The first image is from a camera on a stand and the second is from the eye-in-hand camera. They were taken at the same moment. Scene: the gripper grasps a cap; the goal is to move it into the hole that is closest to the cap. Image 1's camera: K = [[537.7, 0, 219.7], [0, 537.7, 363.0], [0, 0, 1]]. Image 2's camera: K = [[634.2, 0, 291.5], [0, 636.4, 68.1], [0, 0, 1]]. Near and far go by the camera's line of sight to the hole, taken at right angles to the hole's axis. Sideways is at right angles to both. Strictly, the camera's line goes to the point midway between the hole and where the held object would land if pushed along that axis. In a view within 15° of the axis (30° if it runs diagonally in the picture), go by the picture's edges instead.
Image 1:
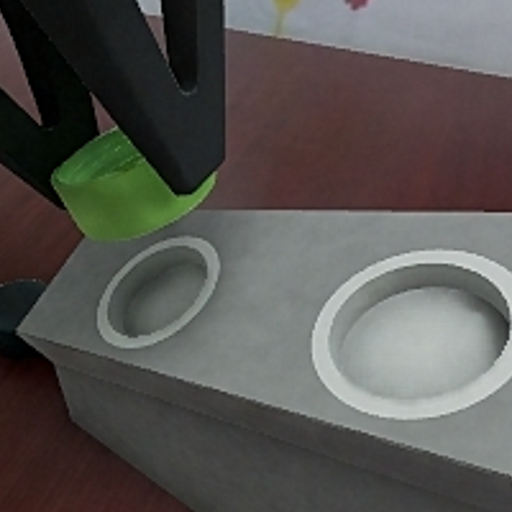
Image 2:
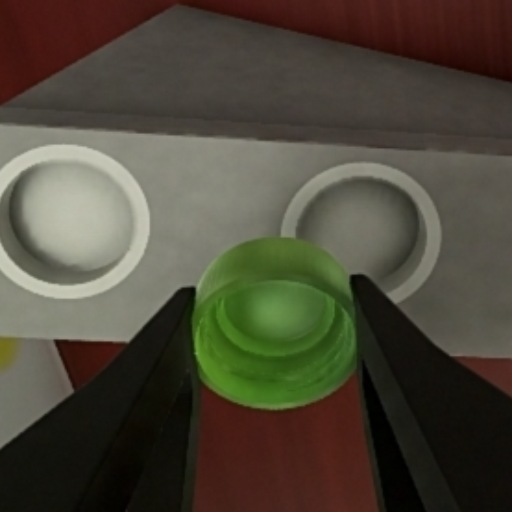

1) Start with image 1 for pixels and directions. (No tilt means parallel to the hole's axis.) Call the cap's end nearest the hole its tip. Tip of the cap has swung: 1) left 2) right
1
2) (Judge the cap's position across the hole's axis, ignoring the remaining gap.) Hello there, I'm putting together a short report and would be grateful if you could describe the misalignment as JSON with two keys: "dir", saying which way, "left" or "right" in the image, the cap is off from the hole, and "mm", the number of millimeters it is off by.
{"dir": "right", "mm": 11.7}
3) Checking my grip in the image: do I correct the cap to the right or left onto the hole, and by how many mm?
Left, 11.7 mm
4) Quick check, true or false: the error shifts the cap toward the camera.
True
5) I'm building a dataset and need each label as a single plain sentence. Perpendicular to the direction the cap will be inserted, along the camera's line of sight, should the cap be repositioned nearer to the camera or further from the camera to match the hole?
It should be repositioned further from the camera.
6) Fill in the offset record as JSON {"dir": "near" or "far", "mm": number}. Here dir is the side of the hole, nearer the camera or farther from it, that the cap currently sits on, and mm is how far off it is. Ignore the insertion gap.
{"dir": "near", "mm": 18.2}
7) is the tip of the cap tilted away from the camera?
no
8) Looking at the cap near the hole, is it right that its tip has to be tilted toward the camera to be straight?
No
